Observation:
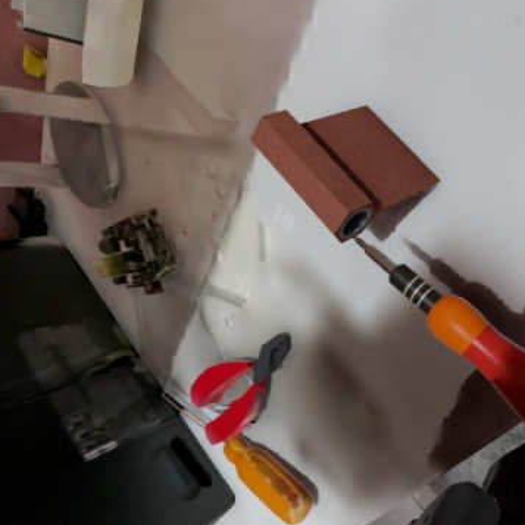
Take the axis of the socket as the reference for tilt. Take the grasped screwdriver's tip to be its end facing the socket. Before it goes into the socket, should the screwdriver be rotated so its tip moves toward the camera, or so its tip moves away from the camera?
It should be rotated so its tip moves toward the camera.
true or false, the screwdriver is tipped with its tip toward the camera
false
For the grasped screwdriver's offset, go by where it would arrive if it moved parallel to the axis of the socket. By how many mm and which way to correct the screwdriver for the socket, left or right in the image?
4.1 mm right
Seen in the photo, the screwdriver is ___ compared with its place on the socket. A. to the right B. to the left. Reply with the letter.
B
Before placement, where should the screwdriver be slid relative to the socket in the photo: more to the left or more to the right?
It should be slid more to the right.
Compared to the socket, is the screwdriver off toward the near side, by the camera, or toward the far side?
Toward the near side, 9.8 mm.
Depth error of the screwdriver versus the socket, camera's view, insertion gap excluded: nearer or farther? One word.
nearer
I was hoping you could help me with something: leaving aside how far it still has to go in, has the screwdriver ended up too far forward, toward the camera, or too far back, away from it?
forward
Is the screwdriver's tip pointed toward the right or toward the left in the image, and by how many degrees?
Toward the left, 7.5°
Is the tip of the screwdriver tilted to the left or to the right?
The tip is tilted to the left.
